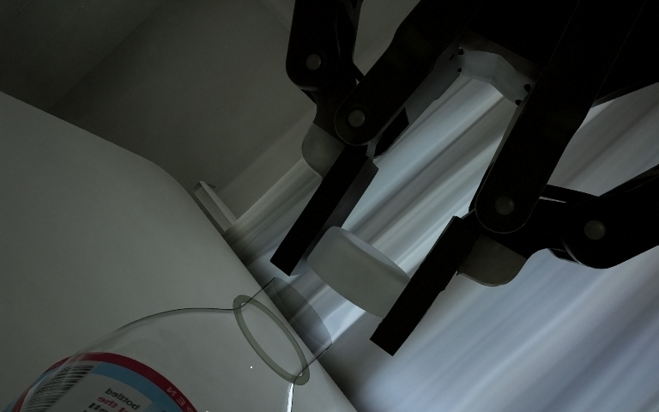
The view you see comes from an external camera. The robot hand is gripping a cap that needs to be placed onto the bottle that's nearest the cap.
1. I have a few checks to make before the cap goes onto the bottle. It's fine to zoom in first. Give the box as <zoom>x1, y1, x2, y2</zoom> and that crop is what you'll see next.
<zoom>240, 190, 440, 390</zoom>
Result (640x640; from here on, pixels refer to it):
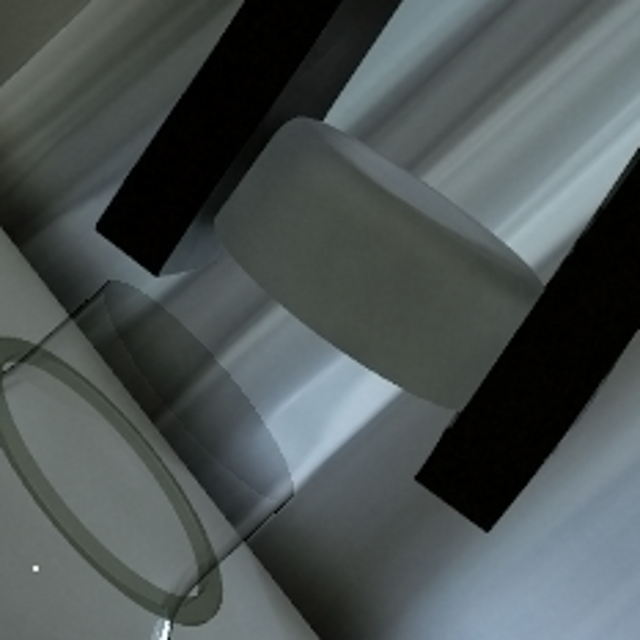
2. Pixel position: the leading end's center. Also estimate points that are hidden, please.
[345, 308]
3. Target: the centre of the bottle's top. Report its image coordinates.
[199, 387]
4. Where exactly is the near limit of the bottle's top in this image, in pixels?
[170, 410]
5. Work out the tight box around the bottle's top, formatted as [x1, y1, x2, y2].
[103, 279, 293, 500]
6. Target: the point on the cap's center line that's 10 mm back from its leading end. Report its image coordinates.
[411, 214]
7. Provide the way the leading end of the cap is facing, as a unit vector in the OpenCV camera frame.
[-0.56, 0.82, 0.08]
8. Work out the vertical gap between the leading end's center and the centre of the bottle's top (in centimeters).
1.2
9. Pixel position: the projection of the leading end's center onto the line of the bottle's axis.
[308, 289]
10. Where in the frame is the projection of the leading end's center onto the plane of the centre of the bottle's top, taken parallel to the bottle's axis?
[246, 397]
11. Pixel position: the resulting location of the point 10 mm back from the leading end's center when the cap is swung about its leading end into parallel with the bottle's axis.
[431, 231]
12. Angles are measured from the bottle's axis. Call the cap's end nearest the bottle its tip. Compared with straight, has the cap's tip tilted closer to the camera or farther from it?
Farther from the camera.
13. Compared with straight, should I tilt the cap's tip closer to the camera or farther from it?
Closer to the camera.
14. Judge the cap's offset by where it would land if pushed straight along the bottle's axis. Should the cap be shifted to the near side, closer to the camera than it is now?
Yes
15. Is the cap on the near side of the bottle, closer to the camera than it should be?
No
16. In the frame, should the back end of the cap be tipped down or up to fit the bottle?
down
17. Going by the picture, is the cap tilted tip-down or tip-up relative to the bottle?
tip-down
